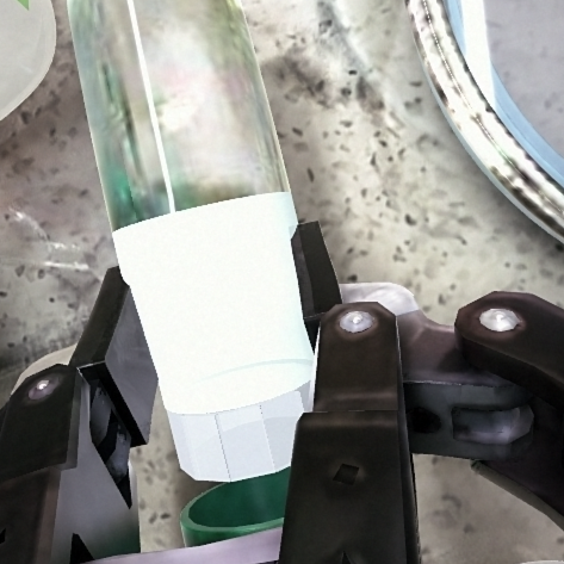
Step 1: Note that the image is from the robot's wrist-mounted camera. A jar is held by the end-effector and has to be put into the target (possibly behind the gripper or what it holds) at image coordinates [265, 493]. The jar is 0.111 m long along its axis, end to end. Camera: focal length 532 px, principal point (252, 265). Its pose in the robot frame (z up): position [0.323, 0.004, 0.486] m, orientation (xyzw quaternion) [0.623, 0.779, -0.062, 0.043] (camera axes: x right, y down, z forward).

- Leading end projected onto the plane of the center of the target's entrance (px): (269, 497)
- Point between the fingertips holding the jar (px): (223, 278)
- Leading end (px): (256, 443)

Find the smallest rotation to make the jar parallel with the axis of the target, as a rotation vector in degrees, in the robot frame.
[4, -8, 1]
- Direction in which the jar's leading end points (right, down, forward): [0.23, 0.97, 0.04]

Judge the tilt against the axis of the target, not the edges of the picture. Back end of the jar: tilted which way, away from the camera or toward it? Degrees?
Toward the camera, 8.6°

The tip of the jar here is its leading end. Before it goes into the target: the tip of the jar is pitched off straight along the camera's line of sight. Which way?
Away from the lens

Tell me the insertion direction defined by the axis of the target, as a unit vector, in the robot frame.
[0.89, 0.45, 0.04]
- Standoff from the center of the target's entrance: 12.5 mm

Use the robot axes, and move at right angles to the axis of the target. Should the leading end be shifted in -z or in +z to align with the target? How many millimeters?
3.3 mm -z

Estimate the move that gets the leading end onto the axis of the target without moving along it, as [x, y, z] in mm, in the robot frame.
[0.6, -1.0, -3.3]
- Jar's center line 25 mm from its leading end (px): (231, 341)

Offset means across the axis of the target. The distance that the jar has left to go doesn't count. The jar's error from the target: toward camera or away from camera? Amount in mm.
Toward camera, 3.4 mm.
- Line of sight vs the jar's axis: 69.8°
